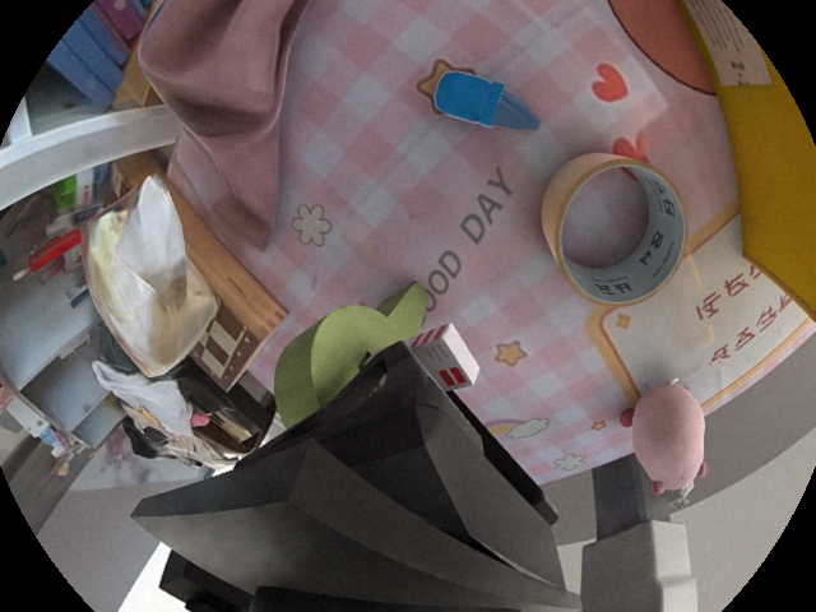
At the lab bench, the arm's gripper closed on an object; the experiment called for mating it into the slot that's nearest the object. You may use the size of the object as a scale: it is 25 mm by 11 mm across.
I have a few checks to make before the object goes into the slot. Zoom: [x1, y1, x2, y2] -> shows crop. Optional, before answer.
[320, 280, 480, 440]
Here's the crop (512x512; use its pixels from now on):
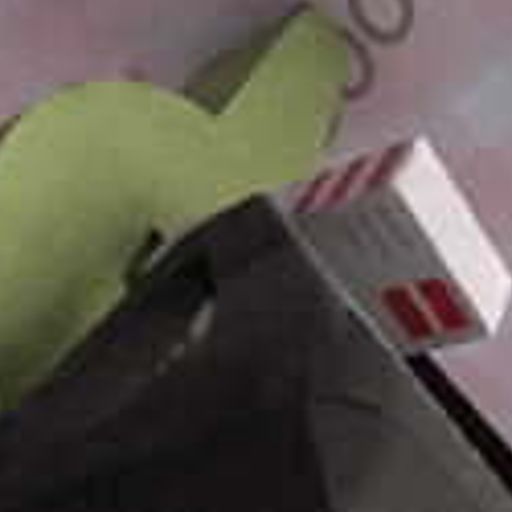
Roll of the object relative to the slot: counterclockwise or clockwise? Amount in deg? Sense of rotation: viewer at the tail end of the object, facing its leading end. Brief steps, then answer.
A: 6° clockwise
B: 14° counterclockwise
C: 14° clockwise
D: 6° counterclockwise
Across its leading end, its midline runs from (157, 244) to (251, 366)
Matched to the slot, that would run from (153, 250) to (254, 361)
So it's rolled about 6° clockwise
So: A
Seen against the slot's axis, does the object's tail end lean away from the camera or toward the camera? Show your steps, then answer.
Leading end at (205, 307)
30 mm back along its center line: (359, 265)
If it were straight, that would be at (363, 241)
The difference has a component of 11.2 px toward the camera
At about 3.82 px/mm, that's 11.2 / 3.82 = 2.9 mm
Its tail end leans asin(2.9 / 30) = 6° that way, so its leading end points away from the camera
So: toward
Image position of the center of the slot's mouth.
(194, 312)
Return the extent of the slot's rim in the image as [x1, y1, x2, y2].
[120, 224, 260, 399]
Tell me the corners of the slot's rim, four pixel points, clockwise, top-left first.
(152, 224), (260, 340), (237, 399), (120, 280)
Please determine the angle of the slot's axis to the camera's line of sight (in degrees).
49°
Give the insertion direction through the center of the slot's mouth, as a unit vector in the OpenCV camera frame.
[-0.75, 0.43, 0.50]
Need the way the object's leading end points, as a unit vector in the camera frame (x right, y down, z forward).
[-0.73, 0.33, 0.60]
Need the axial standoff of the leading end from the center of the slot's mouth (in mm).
2.8 mm
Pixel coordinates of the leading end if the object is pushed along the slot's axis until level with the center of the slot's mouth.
(193, 313)
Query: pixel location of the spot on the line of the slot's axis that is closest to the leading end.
(207, 307)
